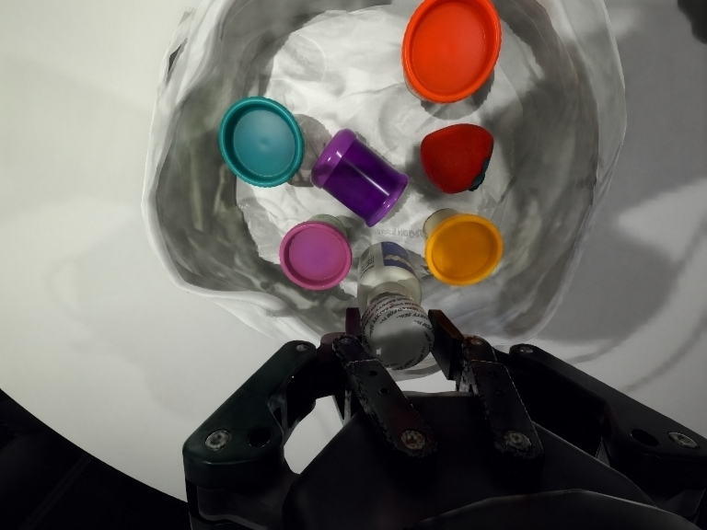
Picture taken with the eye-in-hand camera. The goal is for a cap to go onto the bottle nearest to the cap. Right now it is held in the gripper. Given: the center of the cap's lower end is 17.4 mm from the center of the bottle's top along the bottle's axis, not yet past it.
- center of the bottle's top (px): [391, 313]
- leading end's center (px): [392, 323]
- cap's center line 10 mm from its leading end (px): [395, 333]
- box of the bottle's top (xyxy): [366, 291, 417, 334]
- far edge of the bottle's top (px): [394, 334]
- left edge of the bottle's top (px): [366, 317]
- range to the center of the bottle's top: 19.3 cm
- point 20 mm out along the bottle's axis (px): [394, 332]
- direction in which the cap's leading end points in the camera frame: [-0.03, -0.37, 0.93]
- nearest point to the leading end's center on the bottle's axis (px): [394, 329]
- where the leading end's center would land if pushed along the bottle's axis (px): [390, 307]

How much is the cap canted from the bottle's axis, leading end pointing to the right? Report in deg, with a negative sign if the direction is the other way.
-4

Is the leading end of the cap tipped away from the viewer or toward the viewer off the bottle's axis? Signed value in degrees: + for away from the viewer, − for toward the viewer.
0

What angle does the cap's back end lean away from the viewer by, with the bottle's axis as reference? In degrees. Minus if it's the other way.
0

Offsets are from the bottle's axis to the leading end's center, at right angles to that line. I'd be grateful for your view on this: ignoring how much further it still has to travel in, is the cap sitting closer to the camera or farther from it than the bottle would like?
closer
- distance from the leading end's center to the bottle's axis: 4.9 mm
